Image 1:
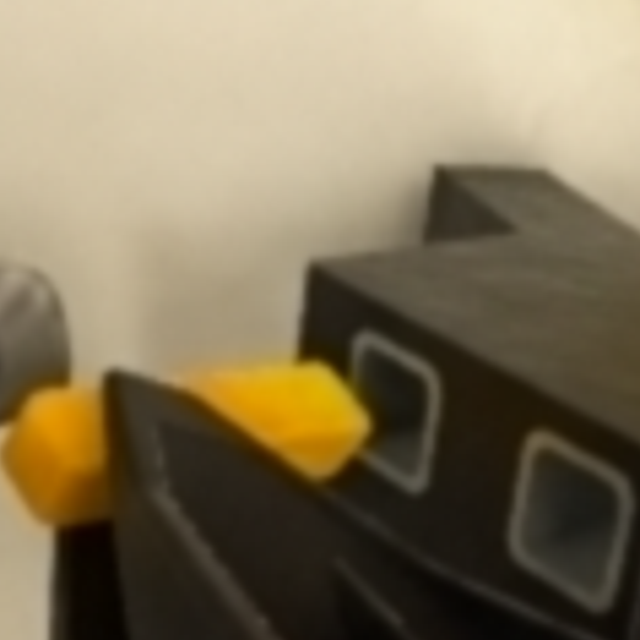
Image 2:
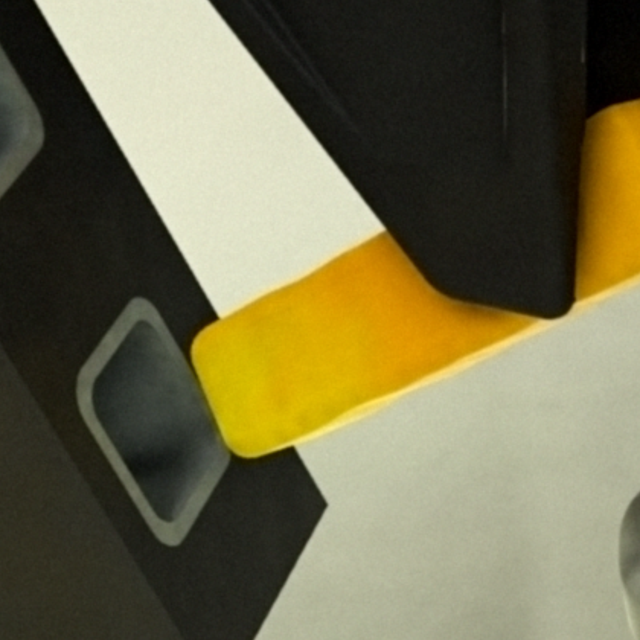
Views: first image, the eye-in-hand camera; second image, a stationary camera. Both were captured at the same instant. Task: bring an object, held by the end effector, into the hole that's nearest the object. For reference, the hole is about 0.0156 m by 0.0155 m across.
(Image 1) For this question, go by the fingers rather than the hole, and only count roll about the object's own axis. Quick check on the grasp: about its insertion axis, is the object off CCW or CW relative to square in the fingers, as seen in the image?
CW
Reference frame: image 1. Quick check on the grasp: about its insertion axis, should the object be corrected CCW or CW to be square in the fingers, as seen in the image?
CCW
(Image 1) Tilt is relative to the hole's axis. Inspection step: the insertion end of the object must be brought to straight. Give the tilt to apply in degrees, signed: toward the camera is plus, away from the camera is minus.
13°
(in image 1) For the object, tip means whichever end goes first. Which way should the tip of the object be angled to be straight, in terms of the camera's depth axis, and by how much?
Toward the camera, 13°
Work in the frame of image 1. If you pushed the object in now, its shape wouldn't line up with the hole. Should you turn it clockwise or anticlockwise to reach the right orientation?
Turn it anticlockwise.
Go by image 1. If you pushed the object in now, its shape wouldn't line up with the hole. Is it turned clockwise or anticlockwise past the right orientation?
It's turned clockwise past it.
